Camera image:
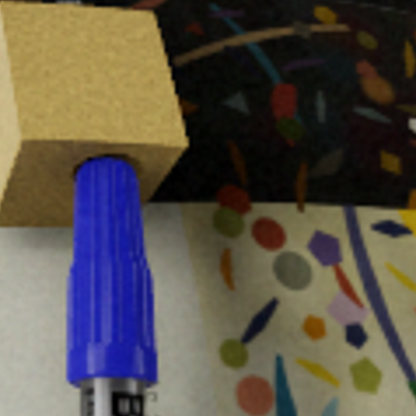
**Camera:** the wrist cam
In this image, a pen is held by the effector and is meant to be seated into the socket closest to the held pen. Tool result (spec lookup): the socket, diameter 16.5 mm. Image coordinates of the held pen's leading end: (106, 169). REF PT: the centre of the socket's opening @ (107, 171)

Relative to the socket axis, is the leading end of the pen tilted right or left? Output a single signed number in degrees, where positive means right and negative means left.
7
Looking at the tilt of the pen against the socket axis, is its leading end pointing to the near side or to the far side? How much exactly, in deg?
near side, 3 degrees
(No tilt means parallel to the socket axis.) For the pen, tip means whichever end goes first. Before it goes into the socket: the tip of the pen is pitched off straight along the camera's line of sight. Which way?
Toward the lens
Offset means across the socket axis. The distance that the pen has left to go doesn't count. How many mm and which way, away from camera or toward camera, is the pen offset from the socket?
4 mm toward the camera.
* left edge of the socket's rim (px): (71, 177)
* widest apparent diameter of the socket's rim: 73 px
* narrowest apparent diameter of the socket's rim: 34 px
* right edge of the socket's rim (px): (143, 166)
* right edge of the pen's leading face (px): (135, 168)
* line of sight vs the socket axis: 61 degrees
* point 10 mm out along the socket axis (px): (113, 209)
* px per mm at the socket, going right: 4.3
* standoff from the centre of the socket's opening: 2 mm
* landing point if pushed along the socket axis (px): (105, 163)
